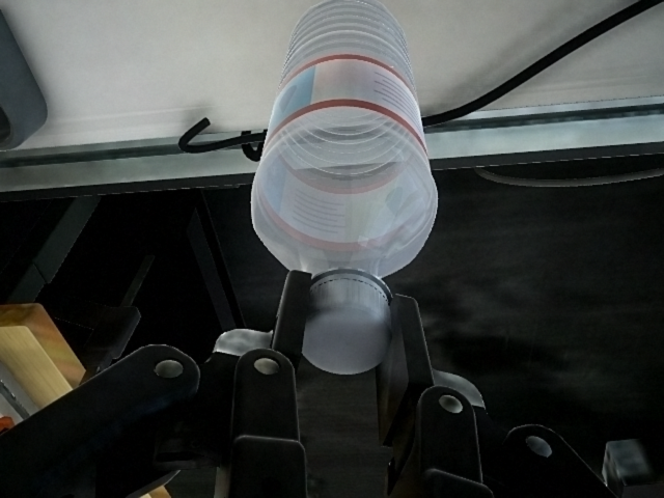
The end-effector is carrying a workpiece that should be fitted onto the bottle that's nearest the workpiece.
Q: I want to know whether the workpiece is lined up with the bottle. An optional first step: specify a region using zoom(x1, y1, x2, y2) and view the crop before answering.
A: zoom(300, 190, 460, 350)
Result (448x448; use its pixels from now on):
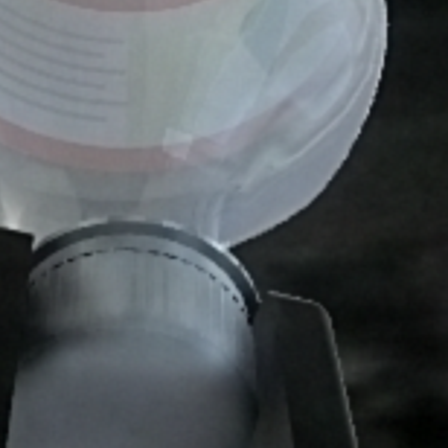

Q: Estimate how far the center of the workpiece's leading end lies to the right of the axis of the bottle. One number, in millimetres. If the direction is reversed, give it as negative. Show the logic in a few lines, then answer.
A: Leading end at (129, 319), bottle at (116, 237)
Gap along the axis ≈ 12.1 mm
Pushed straight on, it lands at (131, 238)
Its miss has a component of 14.6 px to the right
Scale that way ≈ 9.05 px/mm
Offset = 14.6 / 9.05 = 1.6 mm
Final answer: +1.6

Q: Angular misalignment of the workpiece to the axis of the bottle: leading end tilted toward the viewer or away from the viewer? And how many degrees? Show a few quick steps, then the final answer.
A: Leading end at (129, 319)
10 mm back along its center line: (126, 384)
If it were straight, that would be at (128, 393)
The difference has a component of 8.4 px toward the viewer
At about 6.58 px/mm, that's 8.4 / 6.58 = 1.3 mm
Its rear end leans asin(1.3 / 10) = 7° that way, so its leading end points away from the viewer
Final answer: away, 7°
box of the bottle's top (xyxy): [9, 157, 223, 311]
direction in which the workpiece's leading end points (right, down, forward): [0.05, -0.56, 0.83]
